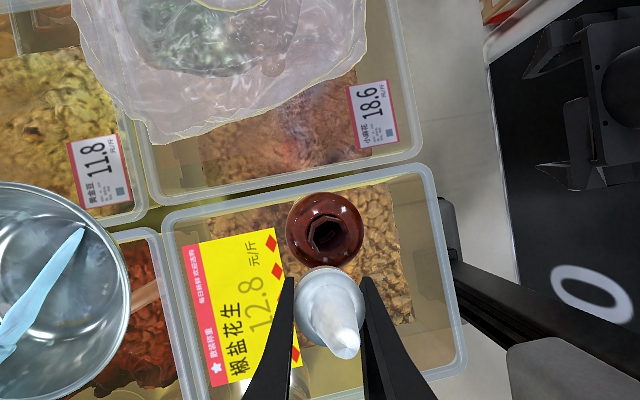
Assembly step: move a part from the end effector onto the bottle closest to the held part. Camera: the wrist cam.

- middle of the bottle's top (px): [330, 238]
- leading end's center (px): [325, 298]
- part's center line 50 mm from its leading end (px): [342, 336]
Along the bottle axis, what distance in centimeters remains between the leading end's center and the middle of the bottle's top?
Can't tell exactly when looking along the axis: about 1.90 to 3.70 cm. A look from the side would settle it.
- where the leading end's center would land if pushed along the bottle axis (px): [319, 277]
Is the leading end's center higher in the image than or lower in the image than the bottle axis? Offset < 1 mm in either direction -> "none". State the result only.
lower
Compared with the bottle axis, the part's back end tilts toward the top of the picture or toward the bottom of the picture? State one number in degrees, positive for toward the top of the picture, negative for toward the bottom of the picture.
6.6
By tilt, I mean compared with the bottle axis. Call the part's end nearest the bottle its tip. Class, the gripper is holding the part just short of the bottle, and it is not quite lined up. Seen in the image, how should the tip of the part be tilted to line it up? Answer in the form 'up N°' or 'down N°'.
up 6.6°
